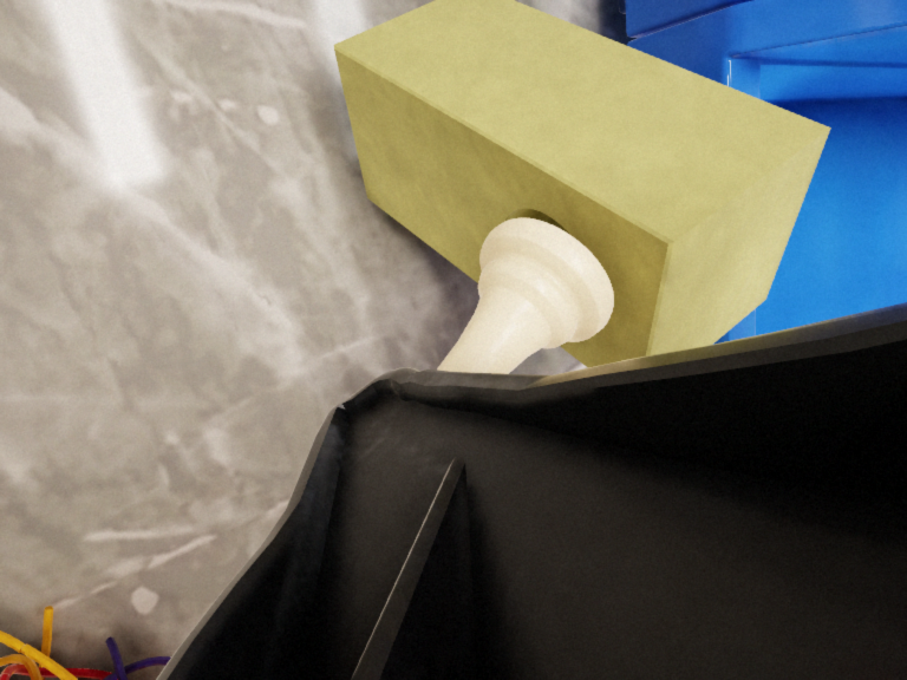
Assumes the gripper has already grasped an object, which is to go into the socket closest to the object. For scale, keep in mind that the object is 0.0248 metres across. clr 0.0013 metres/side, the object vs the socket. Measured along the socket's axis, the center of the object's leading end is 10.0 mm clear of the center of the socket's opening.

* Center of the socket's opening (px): (548, 271)
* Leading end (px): (551, 273)
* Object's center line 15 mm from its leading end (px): (501, 334)
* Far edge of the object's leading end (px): (521, 294)
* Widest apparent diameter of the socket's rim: 138 px
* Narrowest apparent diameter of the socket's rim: 73 px
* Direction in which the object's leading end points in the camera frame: [0.60, -0.69, 0.40]
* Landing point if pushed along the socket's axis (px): (592, 245)
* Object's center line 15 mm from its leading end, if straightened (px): (485, 318)
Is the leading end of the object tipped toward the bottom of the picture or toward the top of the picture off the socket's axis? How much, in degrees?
14° up
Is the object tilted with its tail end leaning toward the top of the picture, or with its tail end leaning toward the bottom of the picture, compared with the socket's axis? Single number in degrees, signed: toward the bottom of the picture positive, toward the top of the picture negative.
14
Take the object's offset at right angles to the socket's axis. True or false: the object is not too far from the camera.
True
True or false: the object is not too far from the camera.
True
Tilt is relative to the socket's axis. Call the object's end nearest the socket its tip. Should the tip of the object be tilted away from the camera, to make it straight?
No
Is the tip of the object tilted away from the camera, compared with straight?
Yes
